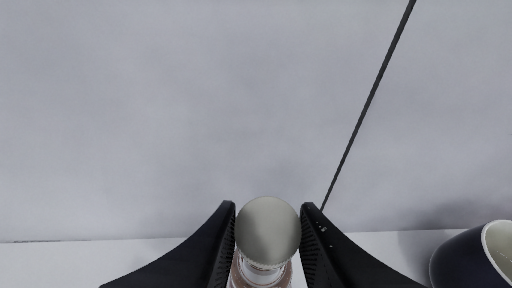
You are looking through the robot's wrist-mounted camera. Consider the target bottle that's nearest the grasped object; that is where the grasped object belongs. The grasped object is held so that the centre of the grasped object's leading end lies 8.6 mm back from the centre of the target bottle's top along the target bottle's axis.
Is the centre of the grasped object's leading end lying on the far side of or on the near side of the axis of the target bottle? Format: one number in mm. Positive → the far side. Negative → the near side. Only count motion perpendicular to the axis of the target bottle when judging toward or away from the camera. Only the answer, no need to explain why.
+4
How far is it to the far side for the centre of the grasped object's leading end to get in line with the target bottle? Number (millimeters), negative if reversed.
-4
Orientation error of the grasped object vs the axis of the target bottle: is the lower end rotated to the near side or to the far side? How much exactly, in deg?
far side, 12.1°
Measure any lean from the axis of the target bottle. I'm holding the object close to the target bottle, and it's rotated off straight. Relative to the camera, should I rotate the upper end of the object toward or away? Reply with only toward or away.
away
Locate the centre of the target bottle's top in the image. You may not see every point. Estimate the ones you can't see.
[263, 249]
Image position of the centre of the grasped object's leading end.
[266, 235]
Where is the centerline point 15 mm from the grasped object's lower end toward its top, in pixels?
[267, 227]
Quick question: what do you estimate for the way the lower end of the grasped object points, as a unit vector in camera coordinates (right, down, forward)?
[0.00, 0.55, 0.84]
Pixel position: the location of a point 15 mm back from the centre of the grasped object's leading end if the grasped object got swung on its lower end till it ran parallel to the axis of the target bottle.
[268, 221]
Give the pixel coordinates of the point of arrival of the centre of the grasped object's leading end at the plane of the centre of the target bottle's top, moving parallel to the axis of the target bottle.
[265, 242]
